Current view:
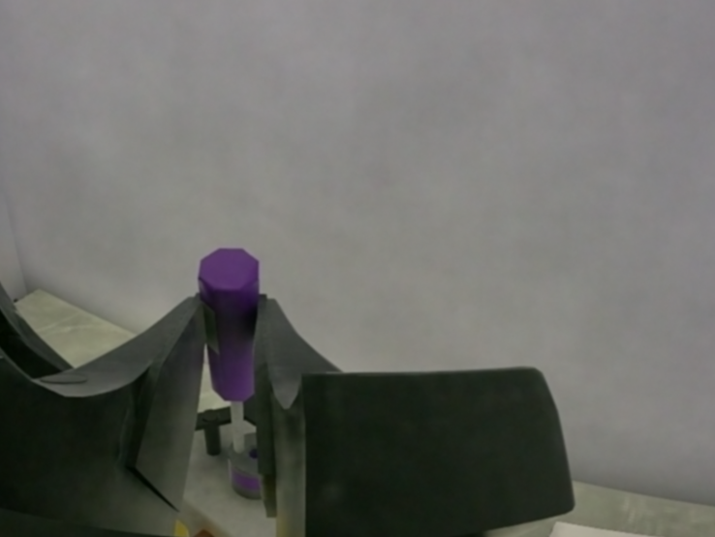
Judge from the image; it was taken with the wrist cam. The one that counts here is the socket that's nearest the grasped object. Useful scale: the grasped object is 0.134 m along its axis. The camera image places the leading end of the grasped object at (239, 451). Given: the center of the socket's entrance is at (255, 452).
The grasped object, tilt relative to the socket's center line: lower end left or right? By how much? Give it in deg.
left, 0.2°
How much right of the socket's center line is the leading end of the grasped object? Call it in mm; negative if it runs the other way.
-8
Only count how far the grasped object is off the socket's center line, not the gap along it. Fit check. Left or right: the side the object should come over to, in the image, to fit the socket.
Right
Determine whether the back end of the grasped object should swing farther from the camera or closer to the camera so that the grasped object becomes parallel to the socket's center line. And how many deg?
farther, 17.7°
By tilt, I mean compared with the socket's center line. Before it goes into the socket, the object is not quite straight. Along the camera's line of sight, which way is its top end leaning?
Toward the camera
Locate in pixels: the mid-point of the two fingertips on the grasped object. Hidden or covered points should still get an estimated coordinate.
(230, 290)
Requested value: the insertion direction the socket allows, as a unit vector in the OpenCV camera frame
[0.02, 0.91, 0.41]
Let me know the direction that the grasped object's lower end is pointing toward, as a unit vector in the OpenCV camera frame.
[0.01, 0.75, 0.67]
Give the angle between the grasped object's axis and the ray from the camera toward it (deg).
21.8°
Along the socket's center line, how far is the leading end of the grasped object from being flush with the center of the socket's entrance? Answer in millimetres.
2 mm
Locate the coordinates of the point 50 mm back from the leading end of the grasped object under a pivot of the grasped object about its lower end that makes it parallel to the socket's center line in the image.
(236, 378)
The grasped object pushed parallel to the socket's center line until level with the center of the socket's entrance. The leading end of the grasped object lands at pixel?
(239, 453)
